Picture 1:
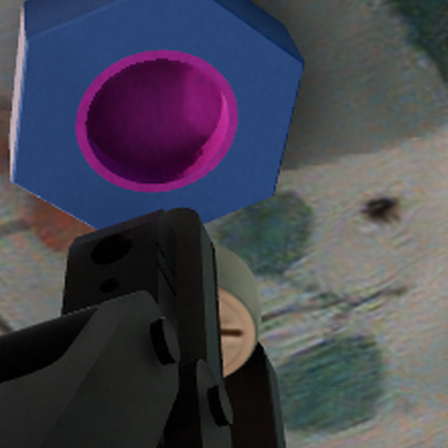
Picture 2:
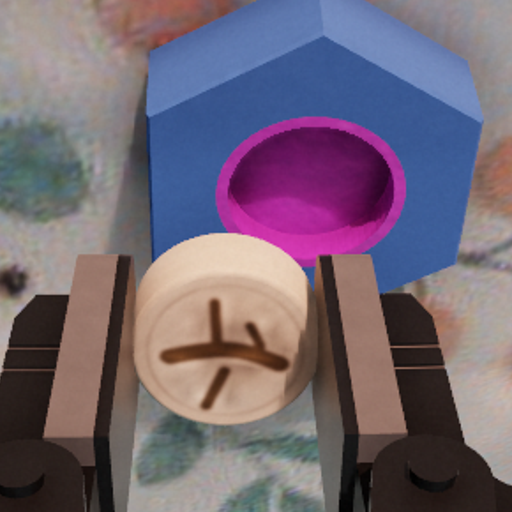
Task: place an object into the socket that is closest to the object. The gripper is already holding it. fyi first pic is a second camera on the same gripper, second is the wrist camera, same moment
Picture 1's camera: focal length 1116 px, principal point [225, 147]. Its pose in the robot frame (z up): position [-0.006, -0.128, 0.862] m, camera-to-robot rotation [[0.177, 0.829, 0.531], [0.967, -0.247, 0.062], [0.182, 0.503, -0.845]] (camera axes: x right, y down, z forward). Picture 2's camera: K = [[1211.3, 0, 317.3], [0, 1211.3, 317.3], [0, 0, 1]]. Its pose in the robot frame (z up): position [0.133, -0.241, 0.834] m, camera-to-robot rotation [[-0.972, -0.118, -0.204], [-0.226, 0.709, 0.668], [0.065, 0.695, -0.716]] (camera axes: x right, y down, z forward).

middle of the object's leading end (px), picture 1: [184, 291]
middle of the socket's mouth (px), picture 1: [157, 123]
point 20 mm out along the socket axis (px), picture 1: [173, 181]
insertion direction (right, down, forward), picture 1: [-0.18, -0.50, 0.85]
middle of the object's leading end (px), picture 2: [225, 310]
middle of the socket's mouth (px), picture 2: [311, 196]
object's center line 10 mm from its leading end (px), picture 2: [225, 352]
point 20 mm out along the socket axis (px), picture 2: [319, 281]
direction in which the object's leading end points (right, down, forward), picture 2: [-0.07, -0.54, 0.84]
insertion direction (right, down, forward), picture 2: [-0.07, -0.70, 0.72]
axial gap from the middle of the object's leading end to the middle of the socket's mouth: 31.5 mm
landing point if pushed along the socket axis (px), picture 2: [223, 168]
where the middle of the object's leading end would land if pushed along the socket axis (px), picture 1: [159, 190]

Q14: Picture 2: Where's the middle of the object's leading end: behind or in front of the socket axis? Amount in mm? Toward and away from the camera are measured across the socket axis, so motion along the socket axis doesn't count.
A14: in front, 6.2 mm

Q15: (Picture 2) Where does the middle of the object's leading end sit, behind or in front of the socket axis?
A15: in front

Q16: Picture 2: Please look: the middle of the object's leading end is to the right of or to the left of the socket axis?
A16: left

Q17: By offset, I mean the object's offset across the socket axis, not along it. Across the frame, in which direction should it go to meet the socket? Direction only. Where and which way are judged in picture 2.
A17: right

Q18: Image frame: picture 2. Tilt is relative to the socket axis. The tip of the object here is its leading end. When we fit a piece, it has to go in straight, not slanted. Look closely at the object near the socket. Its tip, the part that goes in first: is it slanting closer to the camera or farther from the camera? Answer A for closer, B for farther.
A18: B
